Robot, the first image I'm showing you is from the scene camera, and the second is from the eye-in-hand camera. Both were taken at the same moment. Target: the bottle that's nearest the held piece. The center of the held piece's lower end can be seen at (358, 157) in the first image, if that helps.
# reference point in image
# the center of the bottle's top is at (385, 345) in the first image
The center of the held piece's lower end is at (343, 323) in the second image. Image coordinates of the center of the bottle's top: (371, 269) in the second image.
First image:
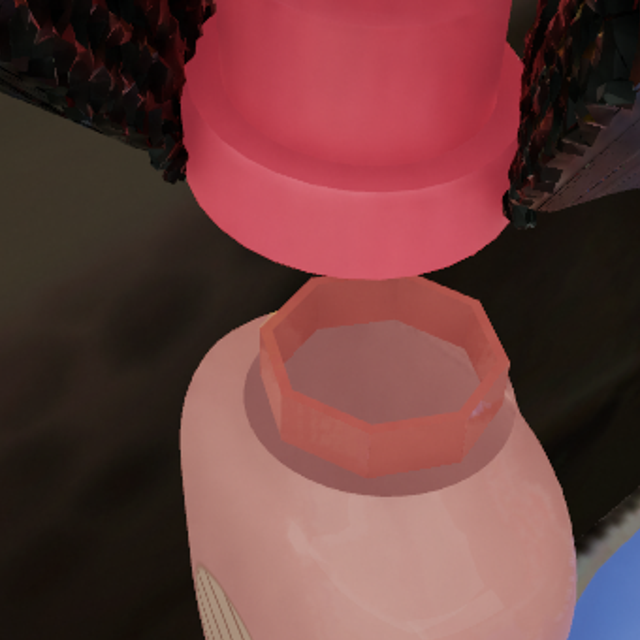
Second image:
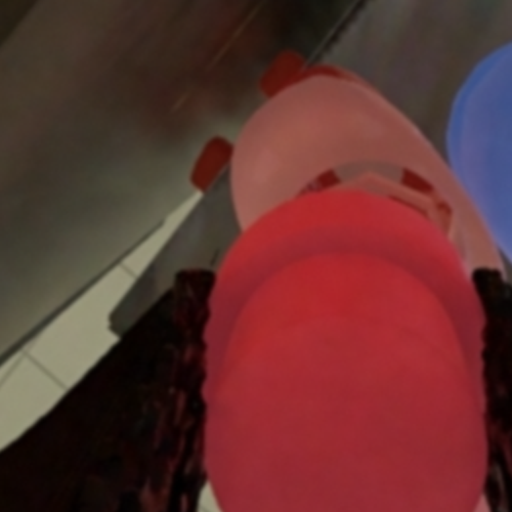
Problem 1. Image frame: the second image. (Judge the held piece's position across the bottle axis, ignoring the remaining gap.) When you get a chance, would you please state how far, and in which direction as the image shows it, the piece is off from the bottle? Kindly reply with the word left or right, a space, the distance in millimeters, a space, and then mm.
left 5 mm
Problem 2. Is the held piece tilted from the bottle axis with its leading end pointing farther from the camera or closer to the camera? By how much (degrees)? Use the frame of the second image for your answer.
7 degrees closer
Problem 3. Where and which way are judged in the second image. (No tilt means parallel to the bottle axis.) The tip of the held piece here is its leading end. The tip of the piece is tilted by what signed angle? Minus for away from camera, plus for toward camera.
+7°
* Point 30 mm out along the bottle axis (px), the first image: (402, 136)
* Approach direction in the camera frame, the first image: [-0.16, 0.68, 0.71]
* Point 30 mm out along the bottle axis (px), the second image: (379, 334)
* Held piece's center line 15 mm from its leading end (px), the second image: (344, 387)
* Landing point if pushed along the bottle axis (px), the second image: (344, 268)
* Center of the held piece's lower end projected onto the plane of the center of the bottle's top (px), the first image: (348, 339)
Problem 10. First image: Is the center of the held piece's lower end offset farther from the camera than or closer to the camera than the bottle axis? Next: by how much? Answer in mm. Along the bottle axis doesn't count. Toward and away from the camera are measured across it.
0 mm
